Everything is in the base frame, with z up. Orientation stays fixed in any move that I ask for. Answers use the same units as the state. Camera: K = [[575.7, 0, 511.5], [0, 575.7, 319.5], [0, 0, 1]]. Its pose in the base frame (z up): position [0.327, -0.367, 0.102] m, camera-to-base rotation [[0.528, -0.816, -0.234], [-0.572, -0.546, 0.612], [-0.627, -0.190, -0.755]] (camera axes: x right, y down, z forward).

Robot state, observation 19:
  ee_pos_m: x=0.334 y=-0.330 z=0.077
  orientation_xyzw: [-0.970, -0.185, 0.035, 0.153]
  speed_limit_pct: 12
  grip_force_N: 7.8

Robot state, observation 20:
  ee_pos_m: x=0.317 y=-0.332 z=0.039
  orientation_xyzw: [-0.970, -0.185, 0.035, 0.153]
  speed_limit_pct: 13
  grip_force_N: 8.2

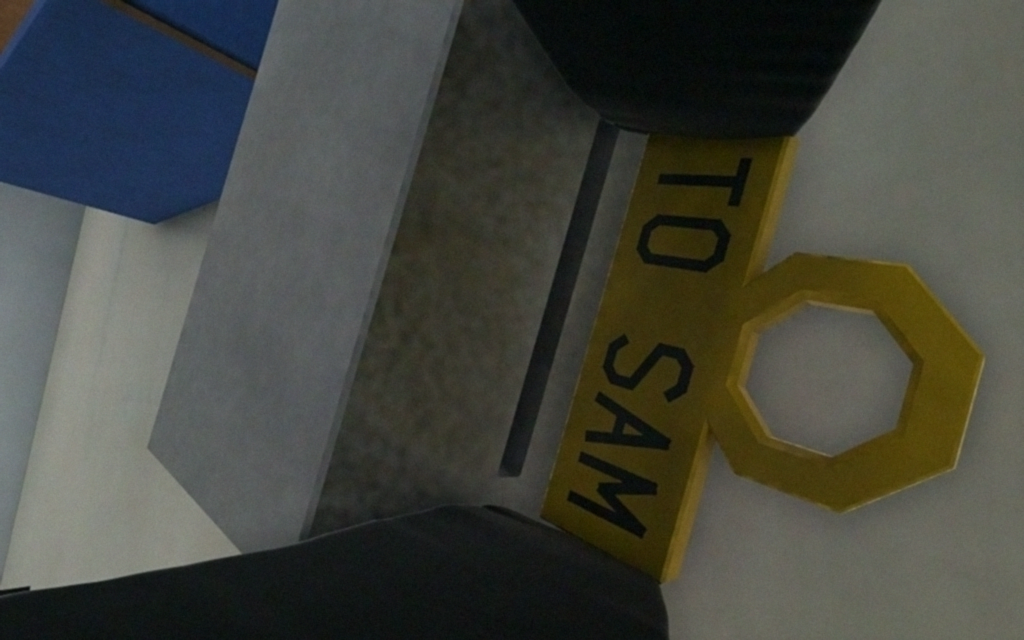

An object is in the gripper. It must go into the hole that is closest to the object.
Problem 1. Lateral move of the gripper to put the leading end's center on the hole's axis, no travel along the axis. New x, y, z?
x=0.319 y=-0.331 z=0.039
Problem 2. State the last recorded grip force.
8.2 N
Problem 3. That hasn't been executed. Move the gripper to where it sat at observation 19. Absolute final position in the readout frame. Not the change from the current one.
x=0.334 y=-0.330 z=0.077
